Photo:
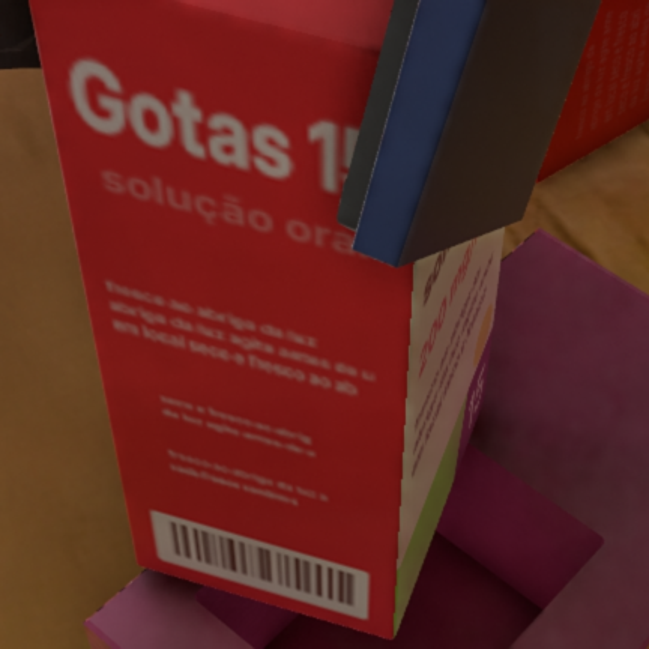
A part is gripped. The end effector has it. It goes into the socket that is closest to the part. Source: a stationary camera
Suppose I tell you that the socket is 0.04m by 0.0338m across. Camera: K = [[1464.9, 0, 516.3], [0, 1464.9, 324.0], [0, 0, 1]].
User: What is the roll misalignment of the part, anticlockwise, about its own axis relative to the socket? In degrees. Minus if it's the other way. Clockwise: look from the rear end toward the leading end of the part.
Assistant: 23.3
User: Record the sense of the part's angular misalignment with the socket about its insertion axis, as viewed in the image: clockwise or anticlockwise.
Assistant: anticlockwise
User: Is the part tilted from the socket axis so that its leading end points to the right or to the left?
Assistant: Left
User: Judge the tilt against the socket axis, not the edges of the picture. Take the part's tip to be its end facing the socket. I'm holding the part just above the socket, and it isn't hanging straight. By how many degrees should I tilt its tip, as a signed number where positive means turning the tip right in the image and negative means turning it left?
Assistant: 1.7°
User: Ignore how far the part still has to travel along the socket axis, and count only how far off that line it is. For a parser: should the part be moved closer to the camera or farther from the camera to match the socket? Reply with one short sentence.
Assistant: It should be moved closer to the camera.
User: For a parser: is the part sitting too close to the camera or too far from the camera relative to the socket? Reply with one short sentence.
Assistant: It is too far from the camera.
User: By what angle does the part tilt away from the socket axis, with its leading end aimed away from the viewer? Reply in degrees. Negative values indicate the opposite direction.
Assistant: -0.8
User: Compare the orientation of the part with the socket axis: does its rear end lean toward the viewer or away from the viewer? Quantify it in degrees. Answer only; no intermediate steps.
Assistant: Away, 0.8 degrees
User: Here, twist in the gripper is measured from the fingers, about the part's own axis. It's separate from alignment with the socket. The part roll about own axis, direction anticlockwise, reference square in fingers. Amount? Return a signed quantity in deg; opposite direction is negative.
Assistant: 11.5
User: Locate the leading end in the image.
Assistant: [320, 477]
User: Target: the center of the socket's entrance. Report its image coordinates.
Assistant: [404, 567]
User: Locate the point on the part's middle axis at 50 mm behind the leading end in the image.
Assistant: [315, 198]
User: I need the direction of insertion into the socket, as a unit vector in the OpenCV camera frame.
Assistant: [-0.06, 0.65, 0.76]
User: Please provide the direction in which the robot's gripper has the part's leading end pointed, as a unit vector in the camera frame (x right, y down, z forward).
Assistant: [-0.09, 0.66, 0.75]
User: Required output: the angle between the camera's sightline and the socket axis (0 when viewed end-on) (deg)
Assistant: 30.8 degrees
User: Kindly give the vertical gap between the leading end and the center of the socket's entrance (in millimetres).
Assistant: 1.5 mm
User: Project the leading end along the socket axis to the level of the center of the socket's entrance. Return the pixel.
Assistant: [320, 484]
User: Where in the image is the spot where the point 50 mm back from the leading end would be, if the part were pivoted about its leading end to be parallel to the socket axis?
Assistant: [301, 204]
